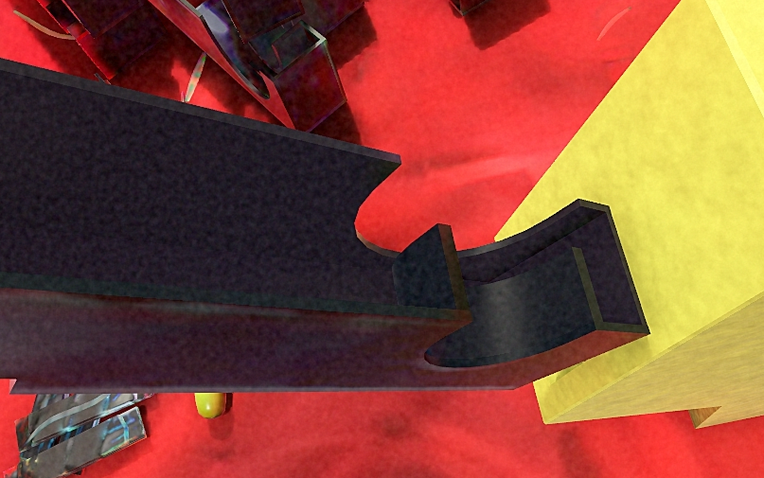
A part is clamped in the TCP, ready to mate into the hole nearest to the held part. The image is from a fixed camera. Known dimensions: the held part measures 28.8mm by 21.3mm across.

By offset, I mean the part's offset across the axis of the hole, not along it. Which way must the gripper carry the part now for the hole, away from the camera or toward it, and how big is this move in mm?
Away from the camera, 8.8 mm.
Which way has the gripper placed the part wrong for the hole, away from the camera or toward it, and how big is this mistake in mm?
Toward the camera, 8.8 mm.
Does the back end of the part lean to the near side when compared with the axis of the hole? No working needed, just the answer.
yes
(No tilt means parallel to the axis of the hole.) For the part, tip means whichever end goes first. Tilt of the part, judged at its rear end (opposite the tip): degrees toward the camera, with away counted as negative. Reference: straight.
17°
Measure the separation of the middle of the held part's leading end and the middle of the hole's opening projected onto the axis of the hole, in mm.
8.9
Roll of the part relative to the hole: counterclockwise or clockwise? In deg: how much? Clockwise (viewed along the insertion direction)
3° clockwise
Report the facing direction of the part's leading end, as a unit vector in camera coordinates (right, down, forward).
[0.81, 0.07, 0.58]
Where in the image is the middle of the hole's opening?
(573, 299)
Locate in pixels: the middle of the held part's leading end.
(558, 303)
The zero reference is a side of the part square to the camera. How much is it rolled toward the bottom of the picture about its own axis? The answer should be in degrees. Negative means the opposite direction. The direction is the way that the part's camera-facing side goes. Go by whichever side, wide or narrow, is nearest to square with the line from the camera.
-27
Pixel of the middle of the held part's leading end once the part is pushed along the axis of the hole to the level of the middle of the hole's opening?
(603, 301)
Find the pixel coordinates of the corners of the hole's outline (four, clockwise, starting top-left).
(599, 202), (641, 322), (550, 384), (522, 282)
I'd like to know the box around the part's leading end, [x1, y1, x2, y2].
[486, 205, 650, 390]
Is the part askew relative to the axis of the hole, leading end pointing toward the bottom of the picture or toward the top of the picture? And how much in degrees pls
5° down
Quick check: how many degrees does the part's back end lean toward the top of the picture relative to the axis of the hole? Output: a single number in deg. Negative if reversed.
5
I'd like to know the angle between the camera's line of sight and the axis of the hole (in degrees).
56
